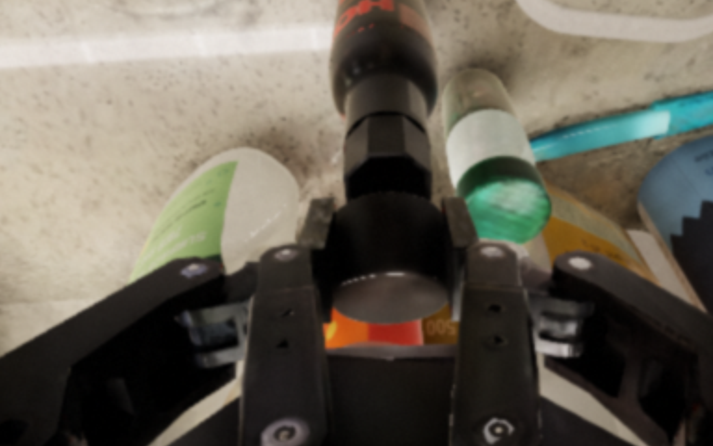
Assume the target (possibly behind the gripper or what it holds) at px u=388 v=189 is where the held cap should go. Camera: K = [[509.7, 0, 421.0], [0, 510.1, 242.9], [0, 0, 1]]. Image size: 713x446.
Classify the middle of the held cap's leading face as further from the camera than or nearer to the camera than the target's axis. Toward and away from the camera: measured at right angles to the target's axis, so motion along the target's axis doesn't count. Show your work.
Leading end at (388, 225), target at (388, 189)
Gap along the axis ≈ 11.1 mm
Pushed straight on, it lands at (387, 203)
Its miss has a component of 13.8 px further from the camera
Scale that way ≈ 2.53 px/mm
Offset = 13.8 / 2.53 = 5.5 mm
So: further
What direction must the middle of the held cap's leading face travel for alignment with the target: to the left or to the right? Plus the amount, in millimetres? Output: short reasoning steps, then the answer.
Leading end at (388, 225), target at (388, 189)
Gap along the axis ≈ 11.1 mm
Pushed straight on, it lands at (387, 203)
Its miss has a component of 1.3 px to the left
Scale that way ≈ 3.18 px/mm
Offset = 1.3 / 3.18 = 0.4 mm
So: 0.4 mm right
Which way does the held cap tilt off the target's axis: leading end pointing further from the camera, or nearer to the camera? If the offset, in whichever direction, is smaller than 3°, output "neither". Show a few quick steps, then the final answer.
Leading end at (388, 225)
20 mm back along its center line: (389, 284)
If it were straight, that would be at (389, 273)
The difference has a component of 12.7 px further from the camera
At about 2.48 px/mm, that's 12.7 / 2.48 = 5.1 mm
Its tail end leans asin(5.1 / 20) = 15° that way, so its leading end points nearer to the camera
So: nearer
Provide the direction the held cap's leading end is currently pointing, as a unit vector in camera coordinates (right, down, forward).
[-0.05, -0.84, 0.53]
